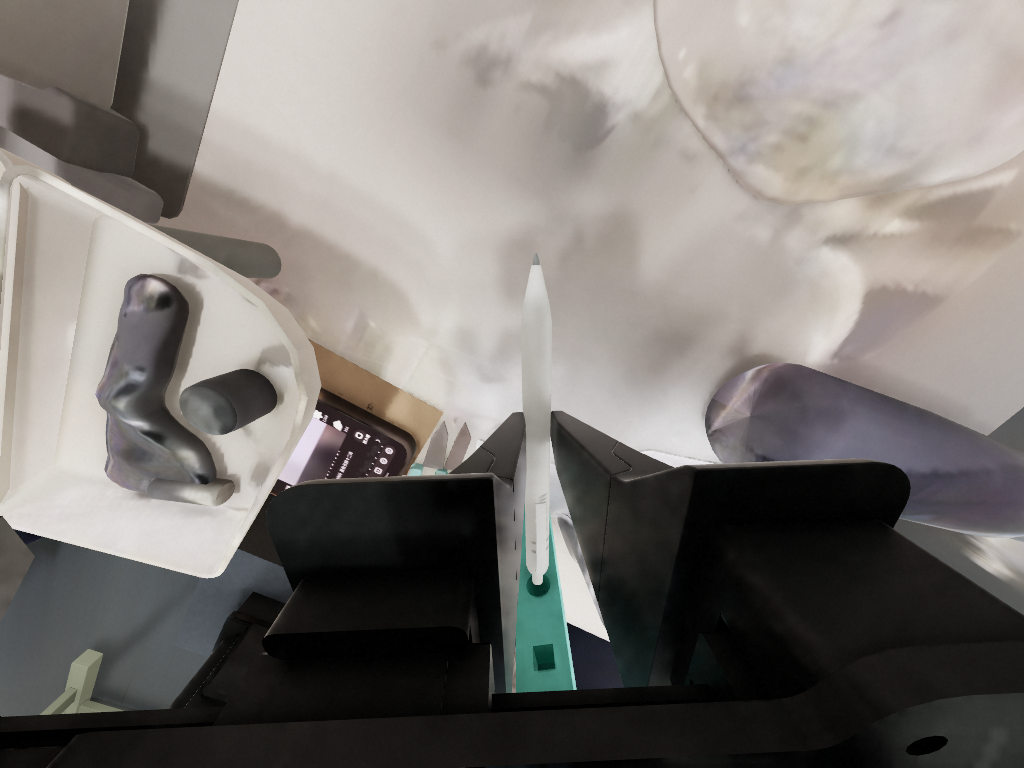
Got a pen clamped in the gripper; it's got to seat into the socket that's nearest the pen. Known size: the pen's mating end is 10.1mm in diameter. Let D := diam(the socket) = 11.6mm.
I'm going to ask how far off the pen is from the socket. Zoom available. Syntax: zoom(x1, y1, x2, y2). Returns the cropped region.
zoom(460, 500, 580, 620)
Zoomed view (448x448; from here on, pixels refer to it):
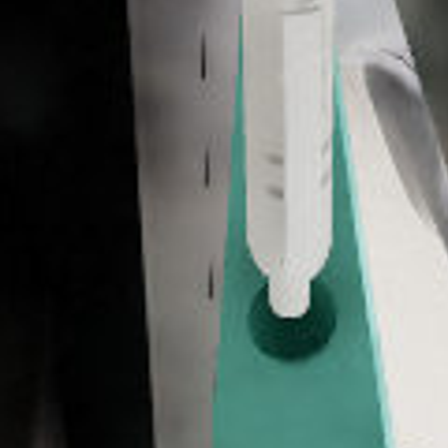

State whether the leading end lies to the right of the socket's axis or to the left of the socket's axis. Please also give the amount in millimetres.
0.0 mm

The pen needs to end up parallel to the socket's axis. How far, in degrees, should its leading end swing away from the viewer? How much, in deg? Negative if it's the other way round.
-2.7

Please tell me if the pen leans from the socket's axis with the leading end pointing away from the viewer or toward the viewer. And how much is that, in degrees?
2.7° away

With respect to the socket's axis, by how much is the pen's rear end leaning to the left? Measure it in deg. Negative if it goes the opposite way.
-9.5

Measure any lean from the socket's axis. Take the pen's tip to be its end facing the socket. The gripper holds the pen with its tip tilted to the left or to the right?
The tip is tilted to the left.

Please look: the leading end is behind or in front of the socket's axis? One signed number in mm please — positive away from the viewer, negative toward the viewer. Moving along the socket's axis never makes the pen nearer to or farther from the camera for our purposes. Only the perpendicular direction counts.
-1.9

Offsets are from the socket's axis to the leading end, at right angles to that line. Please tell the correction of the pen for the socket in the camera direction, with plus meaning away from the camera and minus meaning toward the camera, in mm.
+1.9 mm

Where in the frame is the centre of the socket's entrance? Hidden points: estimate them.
(292, 316)

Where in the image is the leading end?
(289, 302)

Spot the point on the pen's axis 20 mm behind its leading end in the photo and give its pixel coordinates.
(288, 181)

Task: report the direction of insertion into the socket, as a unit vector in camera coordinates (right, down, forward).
[0.20, 0.93, 0.31]

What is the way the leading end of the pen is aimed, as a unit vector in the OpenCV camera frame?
[0.03, 0.94, 0.34]

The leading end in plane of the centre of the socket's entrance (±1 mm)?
no

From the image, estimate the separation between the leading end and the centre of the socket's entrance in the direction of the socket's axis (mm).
4.7

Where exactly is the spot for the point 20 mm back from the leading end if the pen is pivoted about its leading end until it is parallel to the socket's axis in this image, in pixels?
(259, 181)

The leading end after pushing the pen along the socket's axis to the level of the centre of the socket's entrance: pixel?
(295, 329)

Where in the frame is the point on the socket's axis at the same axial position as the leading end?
(285, 289)
